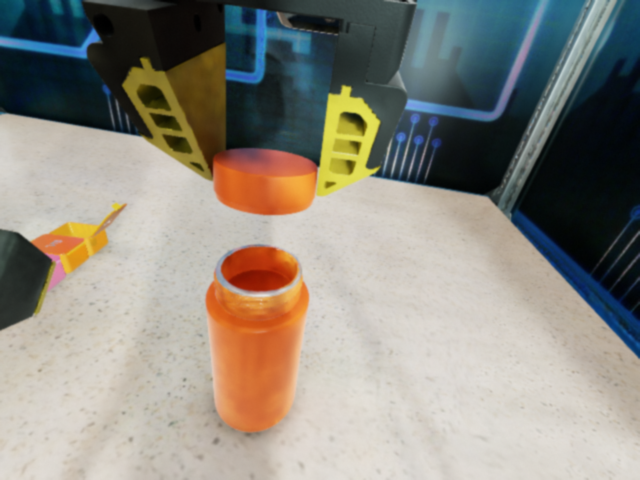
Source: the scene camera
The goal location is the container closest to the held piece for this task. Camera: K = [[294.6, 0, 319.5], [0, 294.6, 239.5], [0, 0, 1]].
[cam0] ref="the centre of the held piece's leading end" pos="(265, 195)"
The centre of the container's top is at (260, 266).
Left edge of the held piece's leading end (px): (215, 191)
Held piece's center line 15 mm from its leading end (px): (267, 167)
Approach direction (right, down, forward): [-0.13, 0.85, 0.51]
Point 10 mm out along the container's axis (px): (260, 249)
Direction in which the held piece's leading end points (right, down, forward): [-0.14, 0.87, 0.48]
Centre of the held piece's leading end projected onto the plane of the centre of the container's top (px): (264, 237)
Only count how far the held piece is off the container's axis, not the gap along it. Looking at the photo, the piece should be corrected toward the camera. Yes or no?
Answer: Yes
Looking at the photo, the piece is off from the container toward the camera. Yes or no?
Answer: No
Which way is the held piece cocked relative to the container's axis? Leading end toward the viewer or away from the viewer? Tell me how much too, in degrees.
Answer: Toward, 2.2 deg
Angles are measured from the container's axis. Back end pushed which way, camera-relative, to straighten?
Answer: Toward the camera.
